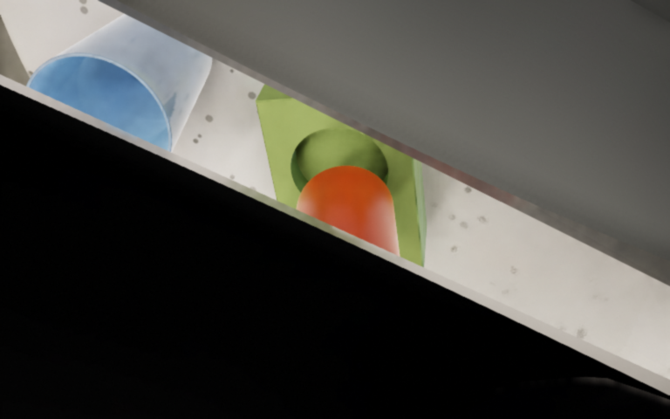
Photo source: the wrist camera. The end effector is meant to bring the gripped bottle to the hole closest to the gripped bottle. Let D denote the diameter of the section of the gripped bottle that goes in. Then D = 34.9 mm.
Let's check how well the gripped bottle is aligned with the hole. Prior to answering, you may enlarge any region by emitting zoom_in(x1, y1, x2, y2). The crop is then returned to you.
zoom_in(290, 100, 470, 280)
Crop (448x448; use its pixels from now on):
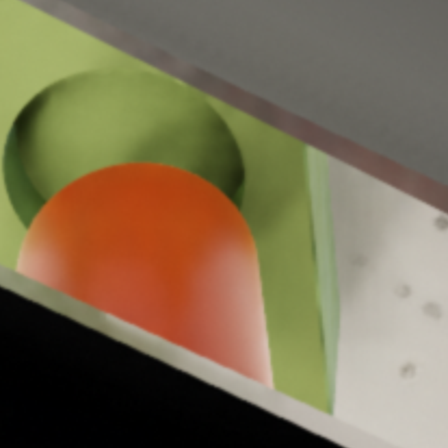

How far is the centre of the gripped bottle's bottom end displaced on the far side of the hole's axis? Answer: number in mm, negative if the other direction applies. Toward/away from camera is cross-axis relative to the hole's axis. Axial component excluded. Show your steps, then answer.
Leading end at (137, 271), hole at (122, 176)
Gap along the axis ≈ 13.0 mm
Pushed straight in, it lands at (148, 222)
Its miss has a component of 38.3 px away from the camera
Scale that way ≈ 5.79 px/mm
Offset = 38.3 / 5.79 = 6.6 mm
Final answer: 6.6

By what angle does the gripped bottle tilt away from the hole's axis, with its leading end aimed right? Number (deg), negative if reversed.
-8

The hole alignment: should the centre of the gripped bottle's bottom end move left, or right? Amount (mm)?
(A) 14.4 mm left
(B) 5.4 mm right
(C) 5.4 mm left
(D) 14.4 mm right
C

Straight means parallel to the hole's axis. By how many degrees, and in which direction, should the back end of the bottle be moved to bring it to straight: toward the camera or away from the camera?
12°, away from the camera

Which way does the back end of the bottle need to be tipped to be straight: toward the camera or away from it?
The back end needs to be tipped away from the camera.

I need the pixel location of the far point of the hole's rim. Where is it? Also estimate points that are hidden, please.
(98, 274)

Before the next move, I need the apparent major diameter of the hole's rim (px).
244 px

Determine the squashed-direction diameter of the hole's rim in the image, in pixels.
206 px

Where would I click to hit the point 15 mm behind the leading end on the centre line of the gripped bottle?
(143, 315)

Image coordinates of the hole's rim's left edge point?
(4, 146)

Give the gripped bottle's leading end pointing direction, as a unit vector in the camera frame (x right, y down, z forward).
[-0.04, -0.40, 0.91]

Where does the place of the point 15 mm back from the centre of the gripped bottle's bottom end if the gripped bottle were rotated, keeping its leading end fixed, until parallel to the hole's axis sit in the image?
(123, 331)
